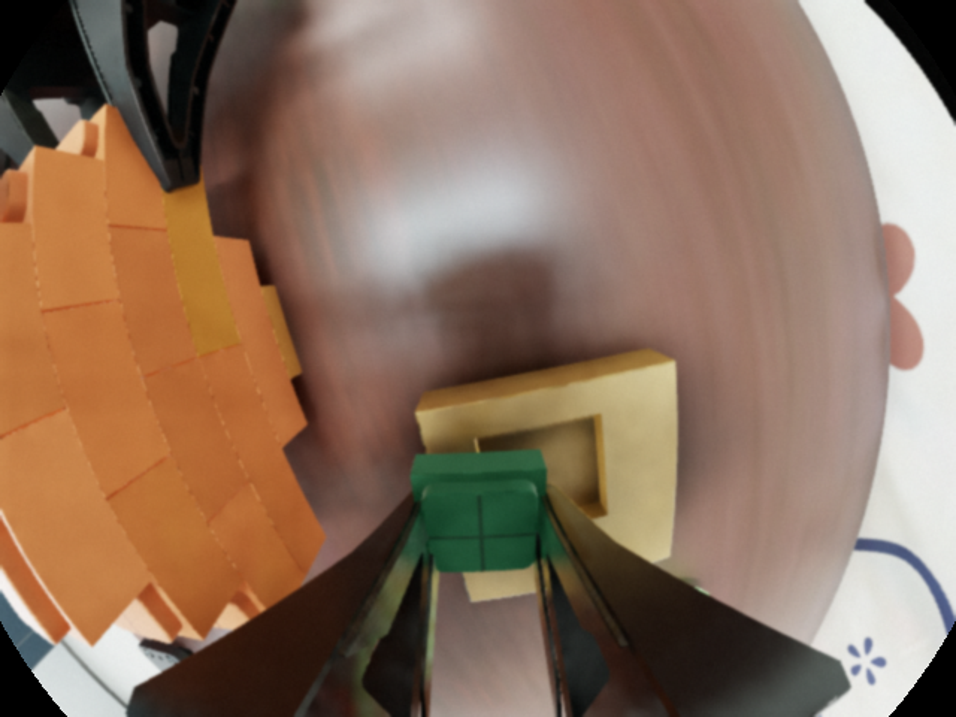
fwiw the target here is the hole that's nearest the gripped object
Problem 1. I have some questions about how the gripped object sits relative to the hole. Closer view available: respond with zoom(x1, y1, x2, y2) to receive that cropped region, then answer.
zoom(180, 217, 680, 717)
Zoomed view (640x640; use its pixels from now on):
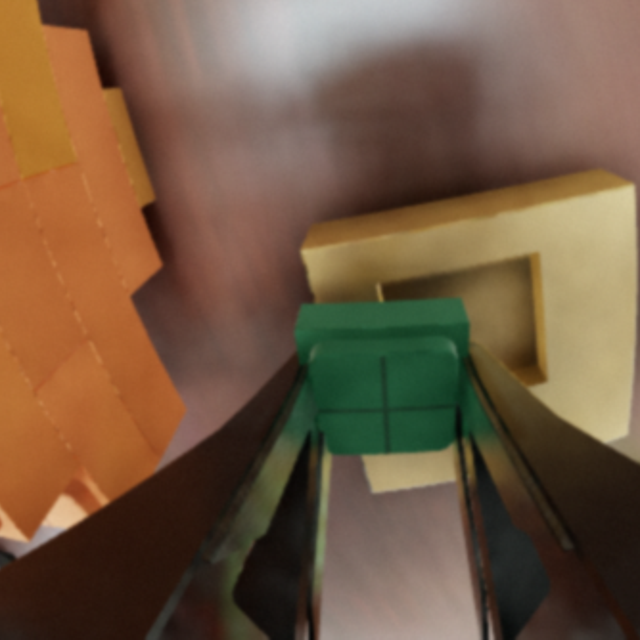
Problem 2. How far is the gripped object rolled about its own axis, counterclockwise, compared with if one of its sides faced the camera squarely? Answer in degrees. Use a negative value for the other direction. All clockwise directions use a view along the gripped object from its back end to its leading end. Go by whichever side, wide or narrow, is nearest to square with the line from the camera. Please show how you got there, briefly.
Across its leading end, its midline runs from (309, 366) to (459, 360)
Square to the camera, that would run from (309, 365) to (459, 361)
So it's rolled about 1° counterclockwise
Answer: 1
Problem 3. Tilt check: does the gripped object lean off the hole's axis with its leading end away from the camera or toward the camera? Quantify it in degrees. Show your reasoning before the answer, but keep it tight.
If it were straight, the gripped object would be seen about 34° from end-on
It's seen about 37° from end-on
Its back end leans 37 - 34 = 3° away from the camera, so its leading end points toward the camera
Answer: 3° toward
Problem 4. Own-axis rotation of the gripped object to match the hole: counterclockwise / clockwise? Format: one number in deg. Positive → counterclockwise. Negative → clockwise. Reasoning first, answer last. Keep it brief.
Across its leading end, its midline runs from (309, 366) to (459, 360)
Matched to the hole, that would run from (311, 375) to (459, 352)
So it's rolled about 8° clockwise
Answer: 8
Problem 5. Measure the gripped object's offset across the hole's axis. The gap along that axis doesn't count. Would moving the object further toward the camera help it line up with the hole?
No
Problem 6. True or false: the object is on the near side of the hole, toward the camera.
True
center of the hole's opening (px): (469, 338)
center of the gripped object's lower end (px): (384, 365)
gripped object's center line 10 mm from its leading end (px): (385, 395)
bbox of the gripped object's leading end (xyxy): [301, 296, 461, 419]
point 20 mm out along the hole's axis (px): (486, 389)
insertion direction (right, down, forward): [-0.01, -0.21, 0.98]
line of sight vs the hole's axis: 33°
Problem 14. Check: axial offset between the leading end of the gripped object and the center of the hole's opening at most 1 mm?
no
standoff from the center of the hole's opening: 10.8 mm
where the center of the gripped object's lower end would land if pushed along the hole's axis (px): (383, 339)
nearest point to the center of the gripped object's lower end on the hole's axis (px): (478, 364)
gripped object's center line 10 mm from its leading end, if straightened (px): (385, 393)
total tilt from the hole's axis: 4°
